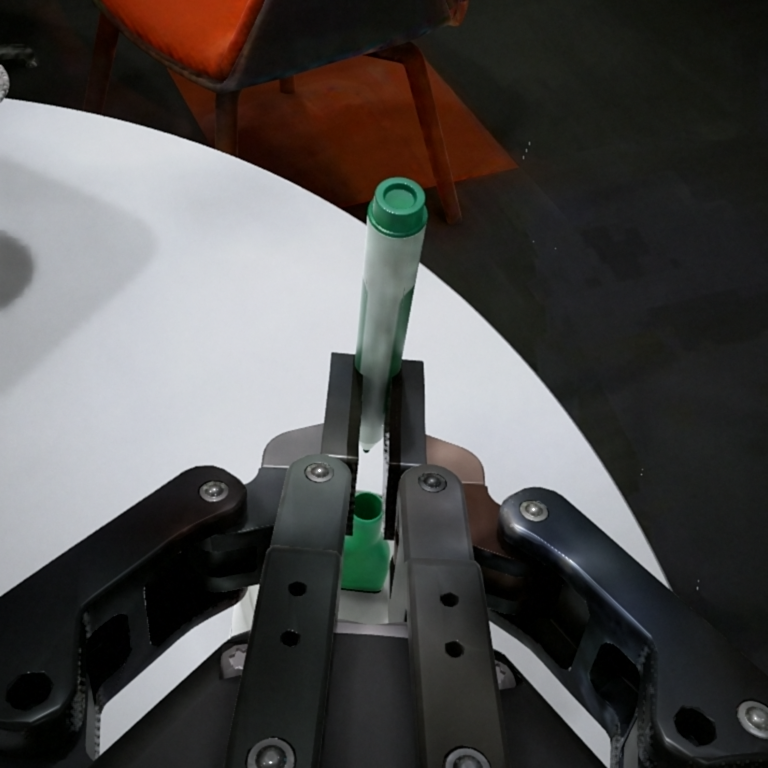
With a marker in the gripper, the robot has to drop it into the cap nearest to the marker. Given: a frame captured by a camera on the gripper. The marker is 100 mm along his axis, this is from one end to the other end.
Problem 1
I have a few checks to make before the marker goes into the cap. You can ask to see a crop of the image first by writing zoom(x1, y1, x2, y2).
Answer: zoom(240, 340, 470, 570)
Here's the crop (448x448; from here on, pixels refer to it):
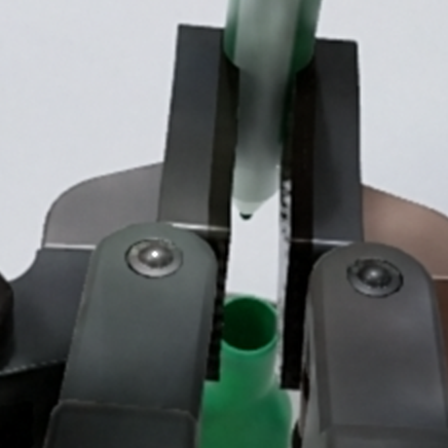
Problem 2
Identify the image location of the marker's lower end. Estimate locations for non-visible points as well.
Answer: (245,220)
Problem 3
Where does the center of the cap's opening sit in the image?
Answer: (246,324)
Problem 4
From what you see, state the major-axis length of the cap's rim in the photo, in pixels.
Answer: 62 px
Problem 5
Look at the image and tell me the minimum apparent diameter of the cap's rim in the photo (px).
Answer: 53 px
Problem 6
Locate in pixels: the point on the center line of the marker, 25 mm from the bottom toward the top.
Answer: (256,134)
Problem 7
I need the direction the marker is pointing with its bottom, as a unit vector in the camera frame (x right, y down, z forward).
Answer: [-0.08, 0.50, 0.86]
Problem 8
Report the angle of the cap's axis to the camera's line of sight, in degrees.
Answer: 32 degrees
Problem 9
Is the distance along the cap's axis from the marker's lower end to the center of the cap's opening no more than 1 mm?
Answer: No
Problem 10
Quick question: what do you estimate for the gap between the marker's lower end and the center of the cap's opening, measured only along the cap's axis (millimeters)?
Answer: 27.3 mm
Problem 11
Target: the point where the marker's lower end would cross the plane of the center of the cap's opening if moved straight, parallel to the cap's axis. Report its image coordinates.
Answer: (231,324)
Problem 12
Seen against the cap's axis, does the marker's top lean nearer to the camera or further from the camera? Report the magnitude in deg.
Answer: Nearer, 10 degrees
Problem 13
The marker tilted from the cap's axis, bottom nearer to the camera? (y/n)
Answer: No
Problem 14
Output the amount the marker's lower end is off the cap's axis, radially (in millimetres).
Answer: 2.4 mm
